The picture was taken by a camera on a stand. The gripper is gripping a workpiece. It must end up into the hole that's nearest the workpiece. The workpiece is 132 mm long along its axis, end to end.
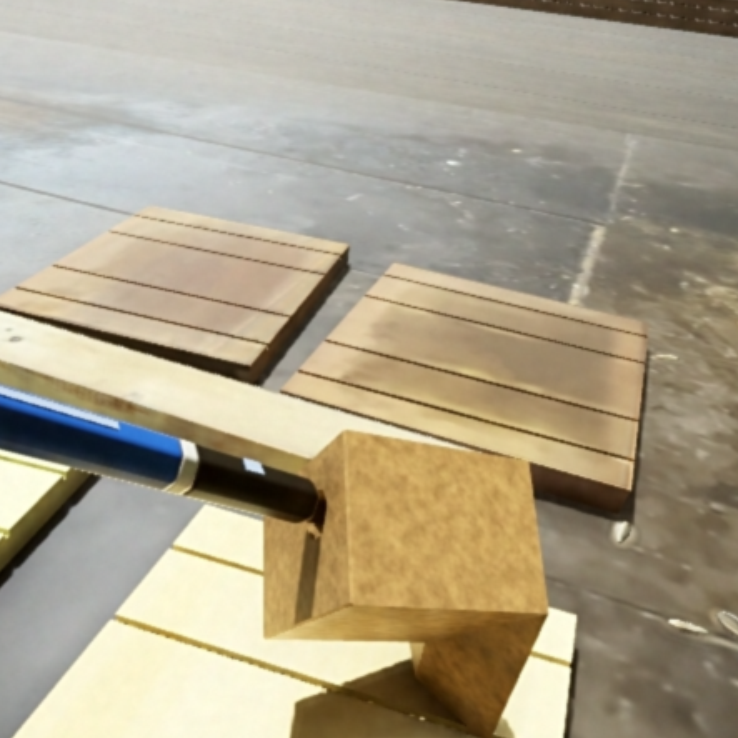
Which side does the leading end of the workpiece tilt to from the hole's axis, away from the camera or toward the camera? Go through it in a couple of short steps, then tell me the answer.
If it were straight, the workpiece would be seen about 68° from end-on
It's seen about 57° from end-on
Its rear end leans 68 - 57 = 11° toward the camera, so its leading end points away from the camera
So: away
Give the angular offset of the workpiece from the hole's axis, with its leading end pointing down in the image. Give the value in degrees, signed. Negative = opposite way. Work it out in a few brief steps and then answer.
Leading end at (310, 503)
30 mm back along its center line: (142, 457)
If it were straight, that would be at (128, 482)
The difference has a component of 25.7 px up in the image
At about 6.76 px/mm, that's 25.7 / 6.76 = 3.8 mm
Its rear end leans asin(3.8 / 30) = 7° that way, so its leading end points down in the image
So: 7
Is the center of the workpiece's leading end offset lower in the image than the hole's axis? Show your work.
Leading end at (310, 503), hole at (316, 514)
Gap along the axis ≈ 1.0 mm
Pushed straight in, it lands at (316, 504)
Its miss has a component of 10.3 px up in the image
Scale that way ≈ 5.82 px/mm
Offset = 10.3 / 5.82 = 1.8 mm
So: no
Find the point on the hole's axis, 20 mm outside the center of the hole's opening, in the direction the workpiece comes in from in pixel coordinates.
(200, 501)
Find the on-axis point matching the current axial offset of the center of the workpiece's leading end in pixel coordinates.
(310, 514)
